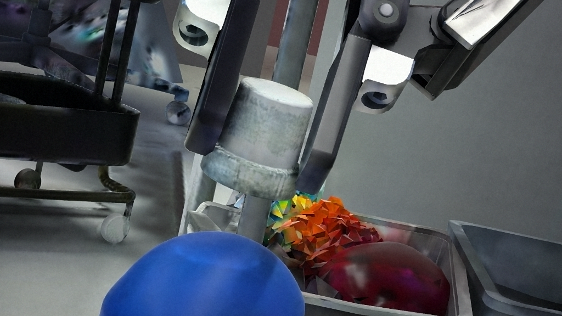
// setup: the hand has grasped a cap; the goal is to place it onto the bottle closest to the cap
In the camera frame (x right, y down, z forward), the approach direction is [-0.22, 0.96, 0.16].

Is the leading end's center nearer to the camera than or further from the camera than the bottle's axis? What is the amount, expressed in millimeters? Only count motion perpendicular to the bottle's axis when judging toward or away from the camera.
5 mm nearer
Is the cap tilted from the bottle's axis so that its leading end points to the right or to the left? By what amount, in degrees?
6° left
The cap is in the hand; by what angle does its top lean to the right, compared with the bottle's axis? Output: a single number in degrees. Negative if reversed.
6
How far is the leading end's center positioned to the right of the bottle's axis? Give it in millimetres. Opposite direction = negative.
1
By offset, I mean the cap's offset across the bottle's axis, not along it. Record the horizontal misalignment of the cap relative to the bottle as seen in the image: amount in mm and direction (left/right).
1 mm right
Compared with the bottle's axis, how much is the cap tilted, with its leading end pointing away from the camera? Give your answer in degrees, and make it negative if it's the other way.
5
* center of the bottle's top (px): x=230, y=235
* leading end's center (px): x=247, y=181
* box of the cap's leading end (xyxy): [199, 160, 294, 201]
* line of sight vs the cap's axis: 75°
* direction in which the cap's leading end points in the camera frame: [-0.32, 0.92, 0.25]
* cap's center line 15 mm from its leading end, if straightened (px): x=260, y=124
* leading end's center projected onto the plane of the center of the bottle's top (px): x=233, y=240
